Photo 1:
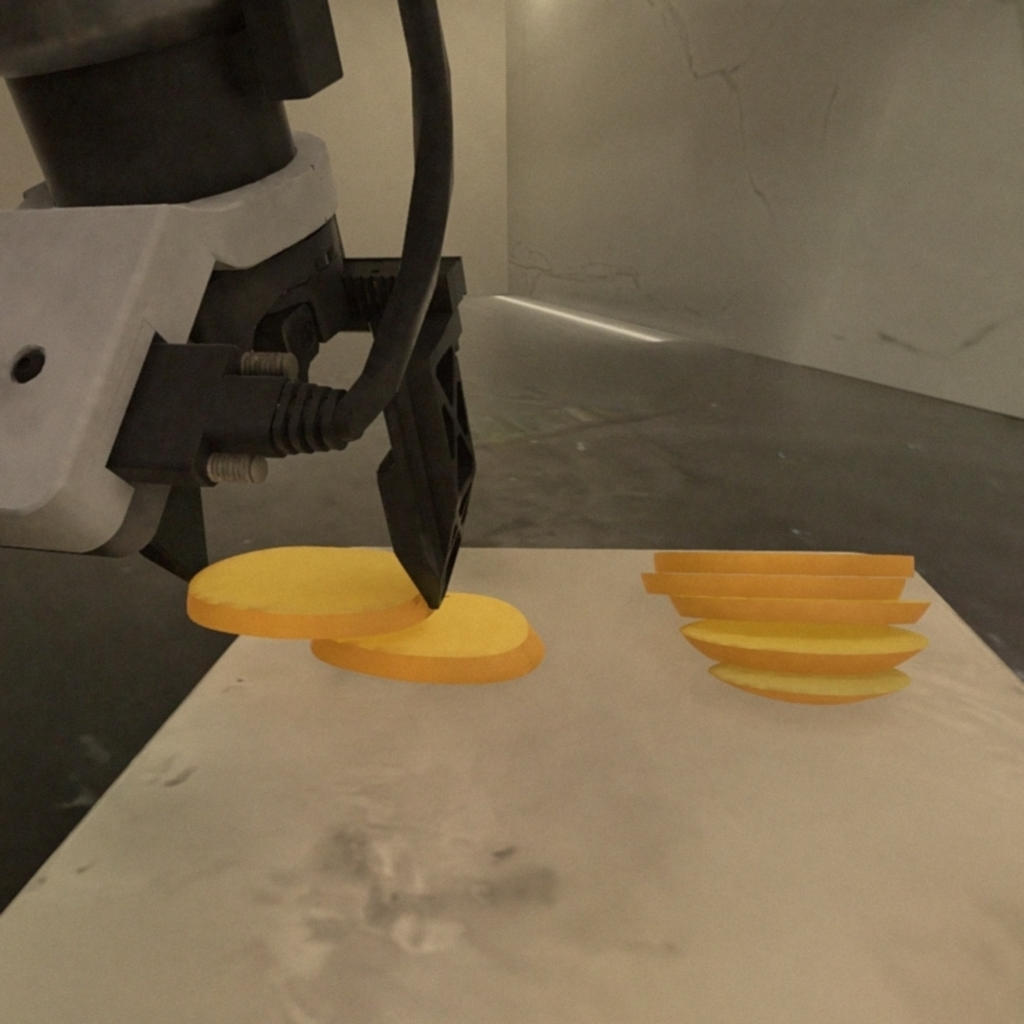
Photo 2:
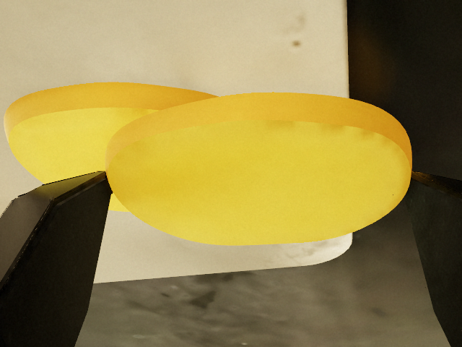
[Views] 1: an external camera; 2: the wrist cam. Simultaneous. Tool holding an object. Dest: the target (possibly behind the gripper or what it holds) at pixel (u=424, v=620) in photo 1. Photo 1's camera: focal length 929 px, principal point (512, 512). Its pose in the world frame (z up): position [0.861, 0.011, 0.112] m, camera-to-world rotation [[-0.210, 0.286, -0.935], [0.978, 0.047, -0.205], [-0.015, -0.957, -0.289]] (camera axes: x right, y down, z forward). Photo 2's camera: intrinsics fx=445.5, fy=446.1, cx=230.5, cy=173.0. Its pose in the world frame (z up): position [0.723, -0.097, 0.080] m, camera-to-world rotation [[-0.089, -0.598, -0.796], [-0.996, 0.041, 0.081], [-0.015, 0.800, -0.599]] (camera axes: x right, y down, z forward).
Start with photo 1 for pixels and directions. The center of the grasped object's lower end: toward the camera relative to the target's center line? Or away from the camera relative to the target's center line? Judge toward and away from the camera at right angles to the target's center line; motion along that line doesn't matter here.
away
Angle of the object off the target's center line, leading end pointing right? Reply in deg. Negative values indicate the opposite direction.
+1.3
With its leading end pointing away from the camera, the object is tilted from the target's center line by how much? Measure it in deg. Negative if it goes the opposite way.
+1.1
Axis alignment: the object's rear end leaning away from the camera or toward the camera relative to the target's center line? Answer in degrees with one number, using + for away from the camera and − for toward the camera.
-1.1
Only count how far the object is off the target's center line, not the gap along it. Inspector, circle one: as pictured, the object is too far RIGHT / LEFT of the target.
Left
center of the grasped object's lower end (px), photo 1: (315, 598)
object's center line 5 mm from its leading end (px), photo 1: (313, 581)
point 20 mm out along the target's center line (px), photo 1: (420, 552)
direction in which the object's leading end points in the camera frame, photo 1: [0.03, 0.95, 0.31]
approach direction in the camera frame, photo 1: [0.01, 0.96, 0.29]
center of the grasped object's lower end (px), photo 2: (257, 173)
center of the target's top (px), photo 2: (138, 167)
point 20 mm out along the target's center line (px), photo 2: (126, 235)
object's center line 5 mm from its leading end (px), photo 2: (258, 190)
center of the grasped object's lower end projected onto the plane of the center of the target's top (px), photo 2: (257, 157)
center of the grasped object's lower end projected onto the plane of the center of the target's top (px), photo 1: (316, 615)
